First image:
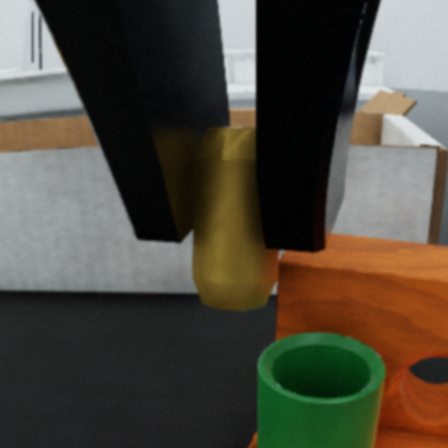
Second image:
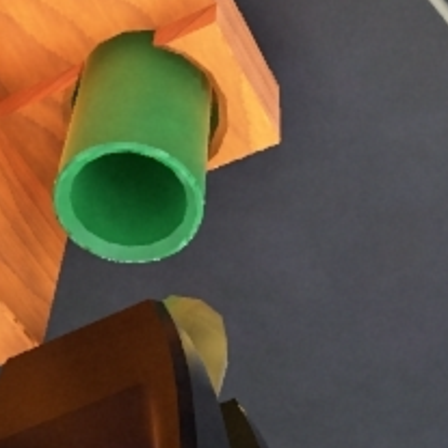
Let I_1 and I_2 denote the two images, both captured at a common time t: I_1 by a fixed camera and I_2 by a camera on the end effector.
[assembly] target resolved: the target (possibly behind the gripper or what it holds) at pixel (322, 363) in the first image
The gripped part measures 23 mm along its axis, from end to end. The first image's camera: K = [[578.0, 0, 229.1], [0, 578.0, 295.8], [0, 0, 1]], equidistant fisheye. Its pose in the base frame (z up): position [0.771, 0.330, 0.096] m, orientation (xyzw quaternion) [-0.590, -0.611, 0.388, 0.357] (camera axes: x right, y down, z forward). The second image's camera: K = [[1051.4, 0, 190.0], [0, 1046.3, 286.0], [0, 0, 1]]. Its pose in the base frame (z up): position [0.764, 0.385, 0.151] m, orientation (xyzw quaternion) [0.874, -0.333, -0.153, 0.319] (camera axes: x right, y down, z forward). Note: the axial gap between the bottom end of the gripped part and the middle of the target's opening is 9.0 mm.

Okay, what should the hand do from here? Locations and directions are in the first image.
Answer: Swing the gripped part's tail end 13° closer to the camera, pivoting on its leading end. Shift the gripped part 12 mm right. Then slide it straight in.
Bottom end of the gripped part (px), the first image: [233, 303]
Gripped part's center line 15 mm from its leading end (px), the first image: [237, 190]
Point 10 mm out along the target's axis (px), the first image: [326, 299]
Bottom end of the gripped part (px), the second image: [188, 318]
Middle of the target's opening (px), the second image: [127, 206]
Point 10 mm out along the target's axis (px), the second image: [118, 260]
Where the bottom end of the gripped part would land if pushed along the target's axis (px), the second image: [192, 269]
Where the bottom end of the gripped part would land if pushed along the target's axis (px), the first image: [234, 360]
